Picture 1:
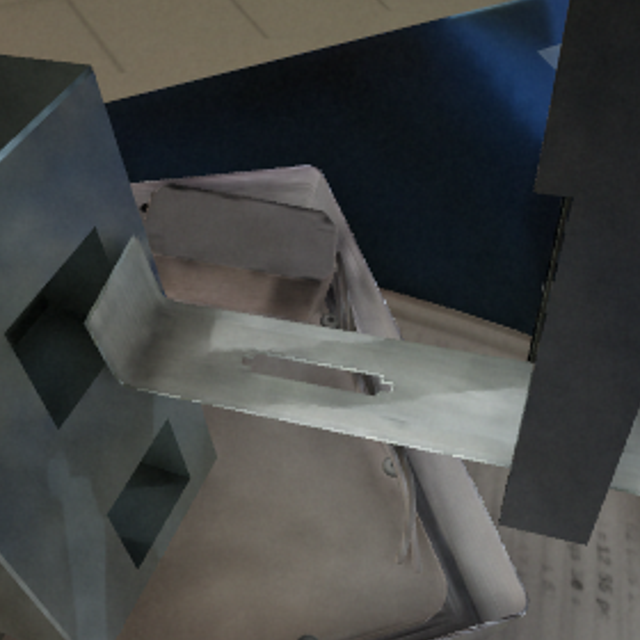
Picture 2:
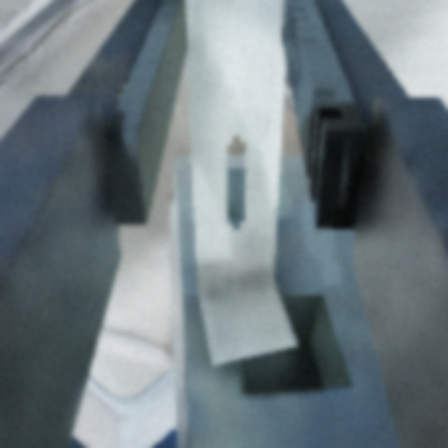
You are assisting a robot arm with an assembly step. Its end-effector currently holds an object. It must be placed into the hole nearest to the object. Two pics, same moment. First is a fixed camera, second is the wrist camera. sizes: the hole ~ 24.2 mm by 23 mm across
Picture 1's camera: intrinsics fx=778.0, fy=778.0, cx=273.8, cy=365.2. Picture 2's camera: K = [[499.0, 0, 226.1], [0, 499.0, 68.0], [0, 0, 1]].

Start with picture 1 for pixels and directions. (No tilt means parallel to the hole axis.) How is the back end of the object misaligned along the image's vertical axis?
Tilted up
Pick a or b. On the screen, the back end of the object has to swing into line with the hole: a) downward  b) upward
a
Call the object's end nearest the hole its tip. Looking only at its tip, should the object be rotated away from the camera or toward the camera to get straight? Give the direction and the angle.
Away from the camera, 4°
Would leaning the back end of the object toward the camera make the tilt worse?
No
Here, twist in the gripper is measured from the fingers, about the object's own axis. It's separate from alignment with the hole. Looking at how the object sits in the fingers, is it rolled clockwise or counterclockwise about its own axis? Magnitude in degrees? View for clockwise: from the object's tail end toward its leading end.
14 degrees counterclockwise
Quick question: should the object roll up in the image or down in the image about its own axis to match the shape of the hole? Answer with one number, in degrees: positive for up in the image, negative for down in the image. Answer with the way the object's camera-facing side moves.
6
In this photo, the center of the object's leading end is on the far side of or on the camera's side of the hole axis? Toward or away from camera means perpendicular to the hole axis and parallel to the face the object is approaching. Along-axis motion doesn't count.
Far side
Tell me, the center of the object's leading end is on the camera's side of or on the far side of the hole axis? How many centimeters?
0.87 cm to the far side
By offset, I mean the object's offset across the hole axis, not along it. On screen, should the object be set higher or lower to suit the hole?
lower
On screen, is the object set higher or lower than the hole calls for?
higher
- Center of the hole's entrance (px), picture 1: x=76, y=329
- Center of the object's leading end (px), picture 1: x=125, y=311
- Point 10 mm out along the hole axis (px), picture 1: x=129, y=343
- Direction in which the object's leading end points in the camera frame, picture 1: [-0.94, -0.18, 0.29]
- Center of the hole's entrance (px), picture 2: x=286, y=340
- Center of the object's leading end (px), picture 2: x=245, y=319
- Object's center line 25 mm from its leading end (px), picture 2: x=246, y=239
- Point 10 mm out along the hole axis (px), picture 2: x=292, y=311
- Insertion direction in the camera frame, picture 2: [-0.08, 0.89, 0.46]
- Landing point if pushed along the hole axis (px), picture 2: x=244, y=326
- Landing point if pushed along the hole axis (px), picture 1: x=113, y=308
